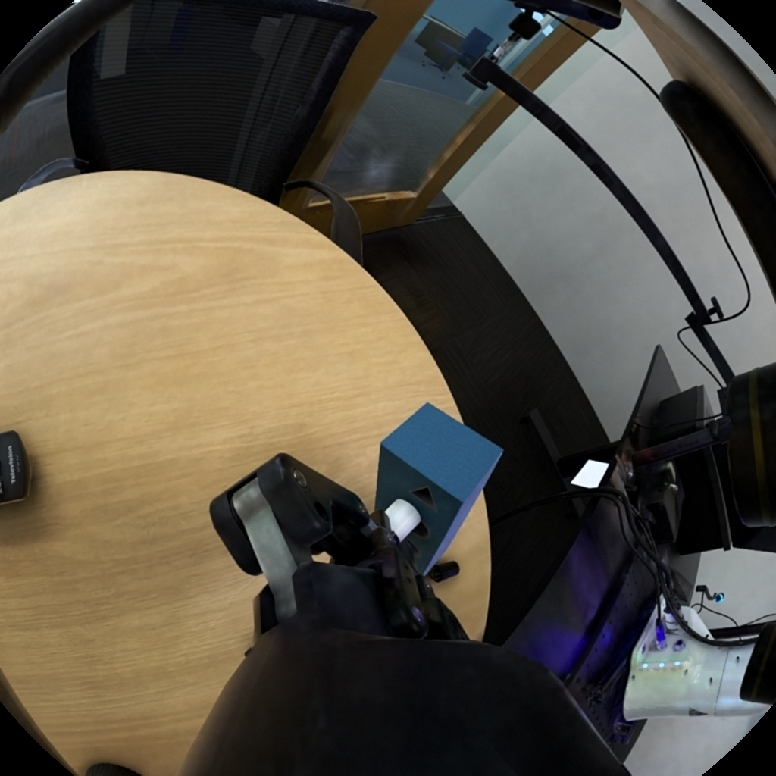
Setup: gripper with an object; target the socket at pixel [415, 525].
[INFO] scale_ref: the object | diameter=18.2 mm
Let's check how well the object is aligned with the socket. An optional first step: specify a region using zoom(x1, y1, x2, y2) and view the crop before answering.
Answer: zoom(370, 450, 470, 550)
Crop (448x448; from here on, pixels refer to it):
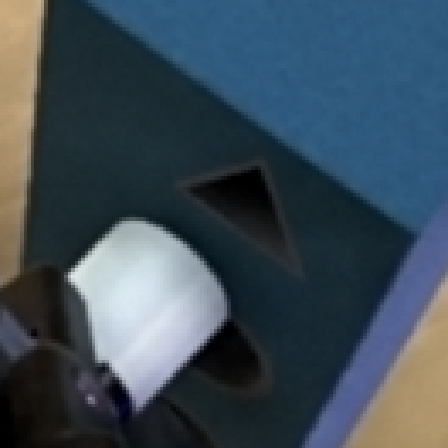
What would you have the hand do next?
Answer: Shift the object 9 mm right and 12 mm away from the camera. Then push it straight in.
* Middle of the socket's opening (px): [203, 337]
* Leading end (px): [172, 271]
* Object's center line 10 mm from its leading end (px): [121, 324]
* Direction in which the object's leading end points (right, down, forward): [0.66, -0.49, 0.58]
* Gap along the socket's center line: 2 mm
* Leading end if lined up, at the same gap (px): [196, 345]
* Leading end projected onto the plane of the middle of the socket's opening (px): [180, 263]
